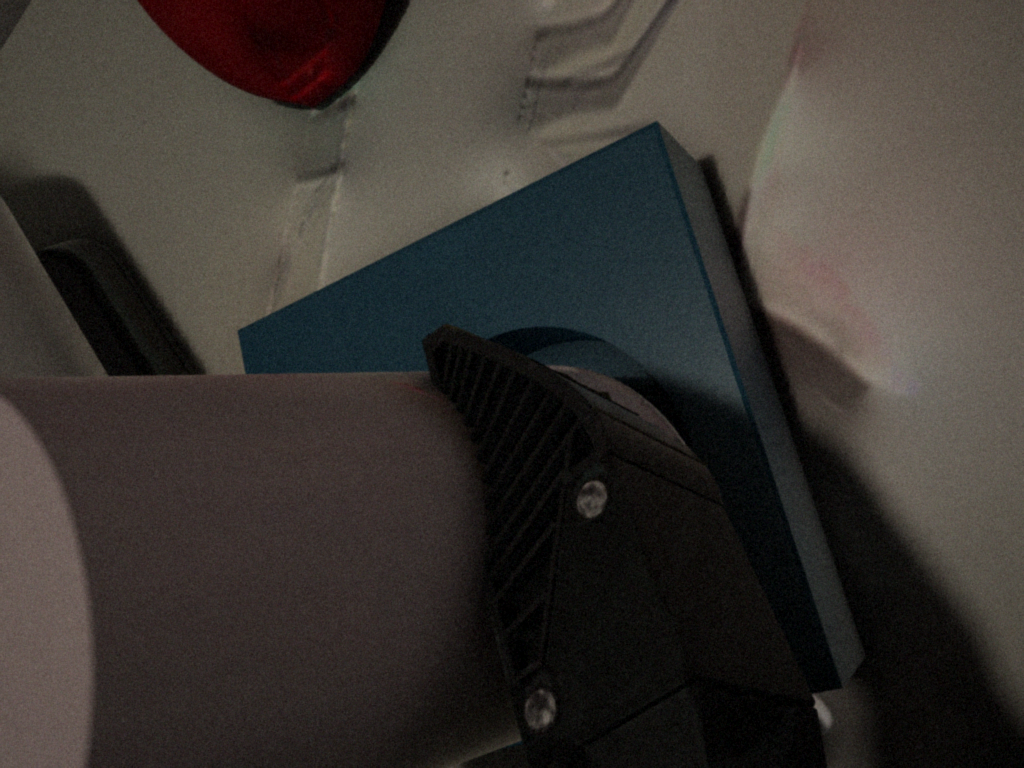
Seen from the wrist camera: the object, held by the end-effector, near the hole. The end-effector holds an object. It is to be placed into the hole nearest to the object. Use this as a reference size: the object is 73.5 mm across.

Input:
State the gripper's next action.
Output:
Tilt the object's rear end 5° to the near side, pivoting on its leading end. Shift the object 9 mm toward the top of the picture and 5 mm to the far side. Then guide it straight in.

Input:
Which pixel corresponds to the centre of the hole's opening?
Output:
(534, 494)

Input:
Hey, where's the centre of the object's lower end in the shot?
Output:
(553, 536)

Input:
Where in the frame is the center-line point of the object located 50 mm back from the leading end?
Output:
(397, 563)

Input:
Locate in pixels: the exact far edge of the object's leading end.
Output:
(420, 546)

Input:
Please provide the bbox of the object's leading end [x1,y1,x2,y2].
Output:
[421, 366, 717, 712]

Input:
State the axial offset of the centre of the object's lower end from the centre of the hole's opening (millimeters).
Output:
4 mm

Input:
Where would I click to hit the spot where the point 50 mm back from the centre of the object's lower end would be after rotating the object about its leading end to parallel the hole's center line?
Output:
(418, 555)

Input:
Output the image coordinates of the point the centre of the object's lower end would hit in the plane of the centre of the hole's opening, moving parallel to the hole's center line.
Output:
(561, 534)
